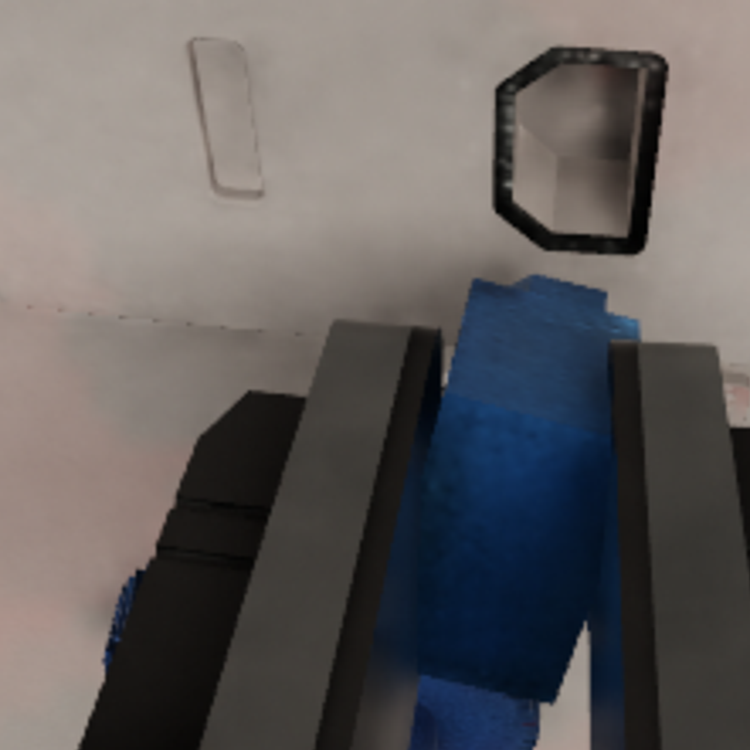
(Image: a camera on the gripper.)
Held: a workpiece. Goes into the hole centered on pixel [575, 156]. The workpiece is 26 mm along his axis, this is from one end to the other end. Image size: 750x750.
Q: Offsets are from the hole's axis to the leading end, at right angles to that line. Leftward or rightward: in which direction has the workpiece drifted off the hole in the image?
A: Leftward
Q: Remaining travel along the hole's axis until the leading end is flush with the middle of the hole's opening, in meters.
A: 0.0114 m
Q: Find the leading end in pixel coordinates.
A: (527, 372)
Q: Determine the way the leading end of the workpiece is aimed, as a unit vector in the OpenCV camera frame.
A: [0.00, -0.28, 0.96]
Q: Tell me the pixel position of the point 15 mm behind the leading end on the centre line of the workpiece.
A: (517, 468)
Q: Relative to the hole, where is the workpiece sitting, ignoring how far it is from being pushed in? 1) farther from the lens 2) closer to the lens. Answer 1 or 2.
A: 1
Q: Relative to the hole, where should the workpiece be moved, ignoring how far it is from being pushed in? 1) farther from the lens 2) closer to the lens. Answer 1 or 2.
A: 2
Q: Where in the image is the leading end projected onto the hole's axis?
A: (568, 263)
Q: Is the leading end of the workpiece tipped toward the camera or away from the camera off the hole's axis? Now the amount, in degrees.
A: 25° away
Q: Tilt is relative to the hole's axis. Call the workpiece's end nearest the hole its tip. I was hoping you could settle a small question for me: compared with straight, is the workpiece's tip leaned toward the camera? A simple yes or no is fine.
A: No
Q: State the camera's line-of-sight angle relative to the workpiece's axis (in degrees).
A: 27
